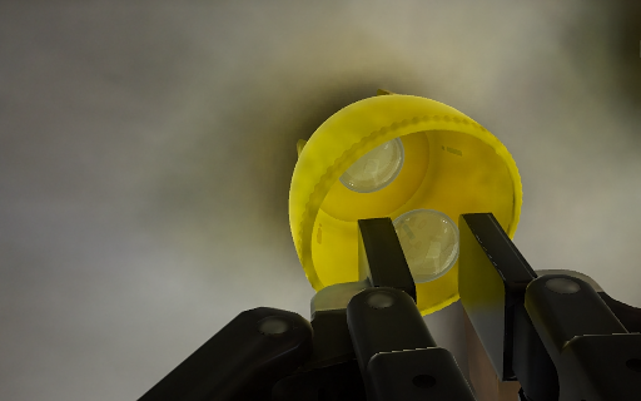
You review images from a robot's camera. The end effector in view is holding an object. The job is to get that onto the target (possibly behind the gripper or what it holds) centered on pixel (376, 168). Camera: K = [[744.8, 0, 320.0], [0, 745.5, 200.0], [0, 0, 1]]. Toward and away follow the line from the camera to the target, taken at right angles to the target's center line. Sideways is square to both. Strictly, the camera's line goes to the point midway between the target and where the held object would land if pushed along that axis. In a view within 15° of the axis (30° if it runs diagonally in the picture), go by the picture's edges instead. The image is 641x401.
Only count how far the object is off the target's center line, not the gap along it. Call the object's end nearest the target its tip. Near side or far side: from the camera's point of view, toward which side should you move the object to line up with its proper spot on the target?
Near side
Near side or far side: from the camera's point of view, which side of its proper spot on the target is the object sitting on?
Far side
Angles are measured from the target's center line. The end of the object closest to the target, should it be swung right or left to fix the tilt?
It should be swung left.
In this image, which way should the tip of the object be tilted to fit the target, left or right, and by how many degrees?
Left, 12 degrees
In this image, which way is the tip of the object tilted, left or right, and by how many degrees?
Right, 12 degrees
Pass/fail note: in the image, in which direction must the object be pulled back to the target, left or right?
Right
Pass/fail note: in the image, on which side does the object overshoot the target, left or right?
Left
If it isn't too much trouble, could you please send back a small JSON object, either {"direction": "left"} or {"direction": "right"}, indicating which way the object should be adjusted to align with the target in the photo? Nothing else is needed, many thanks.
{"direction": "right"}
